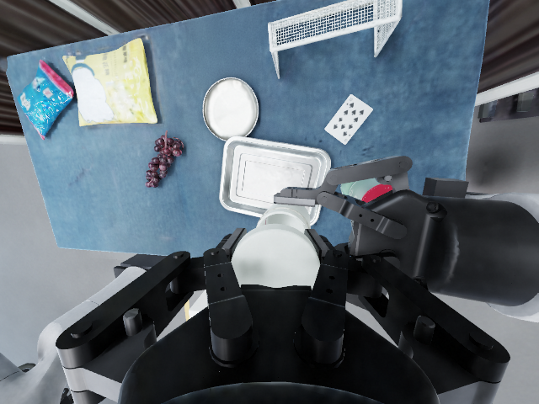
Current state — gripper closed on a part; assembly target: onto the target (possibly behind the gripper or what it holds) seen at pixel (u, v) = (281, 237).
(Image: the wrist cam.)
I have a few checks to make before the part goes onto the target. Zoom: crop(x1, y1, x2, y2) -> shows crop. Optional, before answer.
crop(210, 160, 380, 330)
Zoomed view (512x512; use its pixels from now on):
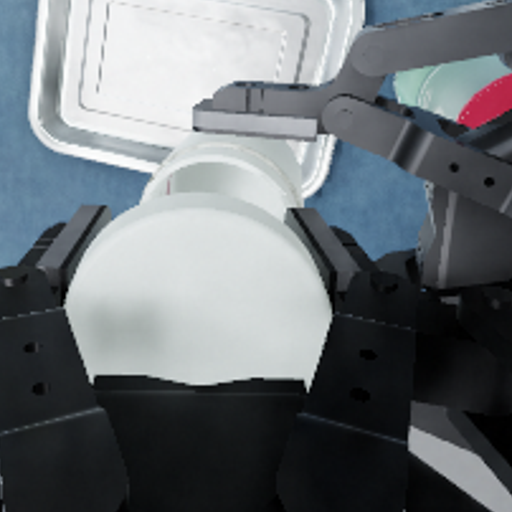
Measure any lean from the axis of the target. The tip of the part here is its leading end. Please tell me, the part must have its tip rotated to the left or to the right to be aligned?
To the right.
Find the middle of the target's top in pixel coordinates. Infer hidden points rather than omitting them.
(214, 234)
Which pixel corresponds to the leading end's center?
(196, 310)
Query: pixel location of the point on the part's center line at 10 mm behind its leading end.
(196, 338)
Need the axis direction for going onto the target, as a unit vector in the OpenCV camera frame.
[0.21, -0.22, 0.95]
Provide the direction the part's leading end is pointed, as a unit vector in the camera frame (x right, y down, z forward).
[0.03, -0.23, 0.97]
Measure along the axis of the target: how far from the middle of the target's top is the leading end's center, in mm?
39 mm
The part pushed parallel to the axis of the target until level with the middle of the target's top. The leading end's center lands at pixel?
(223, 236)
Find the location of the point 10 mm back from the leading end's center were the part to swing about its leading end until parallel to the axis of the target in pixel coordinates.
(187, 337)
